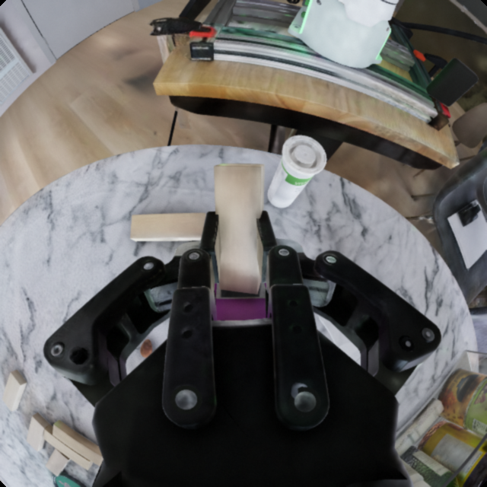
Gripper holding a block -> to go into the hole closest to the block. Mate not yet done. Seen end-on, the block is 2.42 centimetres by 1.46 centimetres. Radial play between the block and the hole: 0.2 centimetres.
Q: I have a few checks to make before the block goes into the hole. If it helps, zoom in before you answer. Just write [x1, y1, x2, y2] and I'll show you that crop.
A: [130, 170, 310, 350]
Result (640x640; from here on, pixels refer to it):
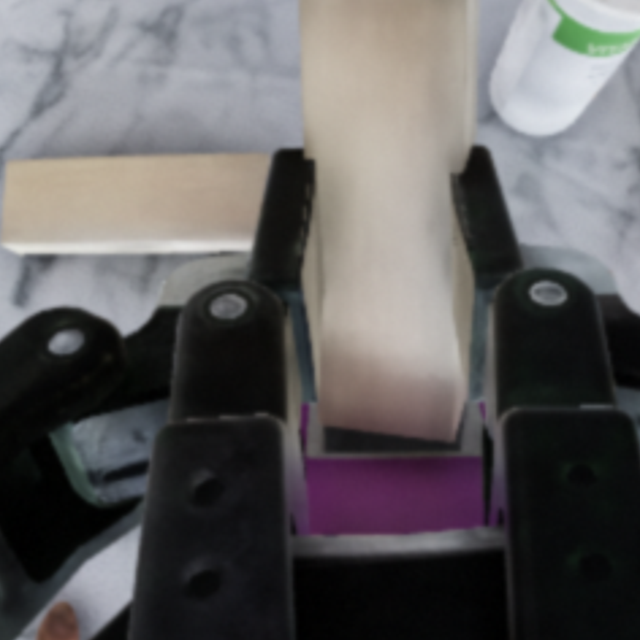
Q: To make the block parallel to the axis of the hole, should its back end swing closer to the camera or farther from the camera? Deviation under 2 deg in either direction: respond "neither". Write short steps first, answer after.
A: If it were straight, the block would be seen about 60° from end-on
It's seen about 55° from end-on
Its back end leans 60 - 55 = 5° closer to the camera, so its leading end points farther from the camera
=> farther
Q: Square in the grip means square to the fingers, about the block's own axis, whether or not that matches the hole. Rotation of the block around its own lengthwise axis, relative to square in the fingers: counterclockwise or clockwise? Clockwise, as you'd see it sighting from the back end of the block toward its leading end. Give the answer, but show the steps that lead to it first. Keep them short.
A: Across its leading end, its midline runs from (329,403) to (460,419)
Square in the fingers, that would run from (326,412) to (460,409)
So it's rolled about 15° clockwise
=> clockwise
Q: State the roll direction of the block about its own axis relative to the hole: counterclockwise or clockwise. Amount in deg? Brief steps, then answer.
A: Across its leading end, its midline runs from (329,403) to (460,419)
Matched to the hole, that would run from (326,413) to (460,409)
So it's rolled about 16° clockwise
=> 16 deg clockwise
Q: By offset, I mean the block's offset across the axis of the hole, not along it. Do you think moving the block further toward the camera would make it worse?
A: Yes
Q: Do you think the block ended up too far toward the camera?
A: Yes
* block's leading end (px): (394,411)
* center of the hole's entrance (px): (396,425)
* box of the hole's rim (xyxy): [320, 400, 478, 452]
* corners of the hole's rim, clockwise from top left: (322,401), (465,400), (478,451), (320,452)
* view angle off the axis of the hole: 59 deg
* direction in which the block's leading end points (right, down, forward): [0.00, 0.91, 0.41]
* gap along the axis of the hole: 5.2 mm
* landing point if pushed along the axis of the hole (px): (393,435)
